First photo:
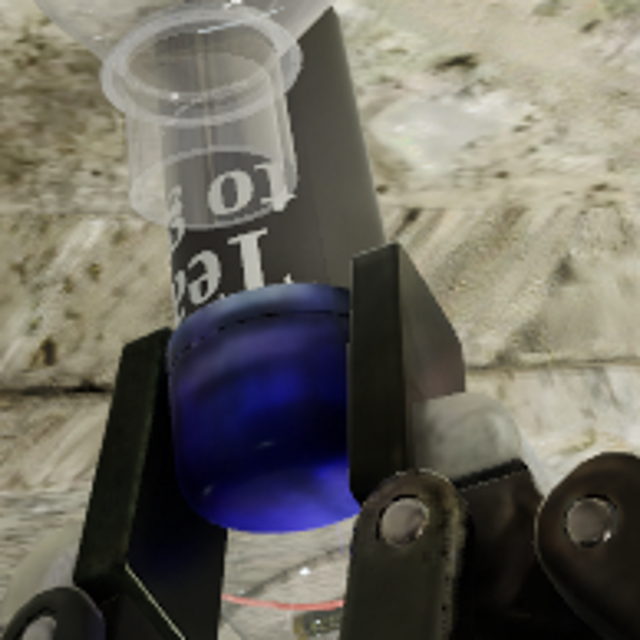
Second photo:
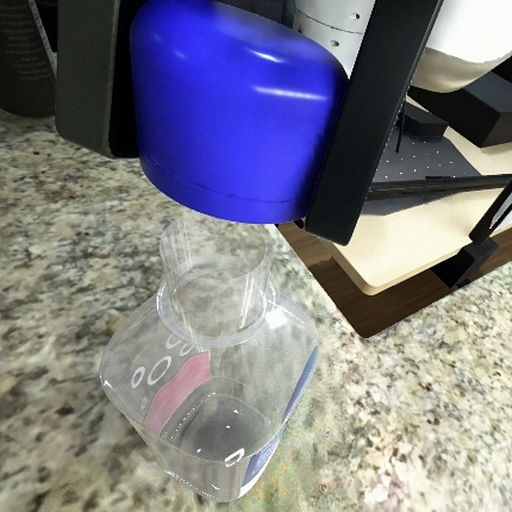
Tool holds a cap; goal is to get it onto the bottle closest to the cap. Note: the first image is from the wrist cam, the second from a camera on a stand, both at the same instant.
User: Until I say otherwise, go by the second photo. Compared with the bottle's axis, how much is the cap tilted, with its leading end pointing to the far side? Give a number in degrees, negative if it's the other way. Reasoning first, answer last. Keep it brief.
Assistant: If it were straight, the cap would be seen about 57° from end-on
It's seen about 62° from end-on
Its back end leans 62 - 57 = 5° to the far side, so its leading end points to the near side
Final answer: -5

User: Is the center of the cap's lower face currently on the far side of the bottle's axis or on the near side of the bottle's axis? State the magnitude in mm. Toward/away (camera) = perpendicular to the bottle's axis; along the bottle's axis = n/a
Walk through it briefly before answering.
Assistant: The second photo: leading end at (241, 171), bottle at (219, 244)
The first photo: leading end at (279, 340), bottle at (214, 189)
Let g be the gap along the axis, d the offset away from the second photo's camera, and s the offset to the right in the second photo
s ≈ 4.0 mm
In the second photo it looks 13.0 mm out along the axis: 0.7 g + 0.71 d - 0.02 s = 13.0
In the first photo it looks 21.0 mm out along the axis: 0.88 g - 0.31 d - 0.36 s = 21.0
Solving: g = 23.7 mm, d = -5.0 mm
Final answer: near side, 5.0 mm

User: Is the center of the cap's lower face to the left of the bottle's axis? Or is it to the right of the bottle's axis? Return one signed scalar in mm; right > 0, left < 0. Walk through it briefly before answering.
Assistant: Leading end at (241, 171), bottle at (219, 244)
Gap along the axis ≈ 23.7 mm
Pushed straight on, it lands at (237, 260)
Its miss has a component of 17.9 px right
Scale that way ≈ 4.51 px/mm
Offset = 17.9 / 4.51 = 4.0 mm
Final answer: +4.0

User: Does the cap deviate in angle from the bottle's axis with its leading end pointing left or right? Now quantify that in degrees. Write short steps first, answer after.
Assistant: Leading end at (241, 171)
20 mm back along its center line: (256, 34)
If it were straight, that would be at (248, 35)
The difference has a component of 9.0 px right
At about 8.09 px/mm, that's 9.0 / 8.09 = 1.1 mm
Its back end leans asin(1.1 / 20) = 3° that way, so its leading end points left
Final answer: left, 3 degrees
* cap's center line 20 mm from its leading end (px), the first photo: (297, 493)
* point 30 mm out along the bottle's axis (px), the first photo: (237, 394)
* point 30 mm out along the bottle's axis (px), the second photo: (217, 117)
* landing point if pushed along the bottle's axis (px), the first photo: (257, 184)

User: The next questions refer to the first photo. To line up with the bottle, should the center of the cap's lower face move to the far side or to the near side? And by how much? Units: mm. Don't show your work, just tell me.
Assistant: near side, 0.4 mm
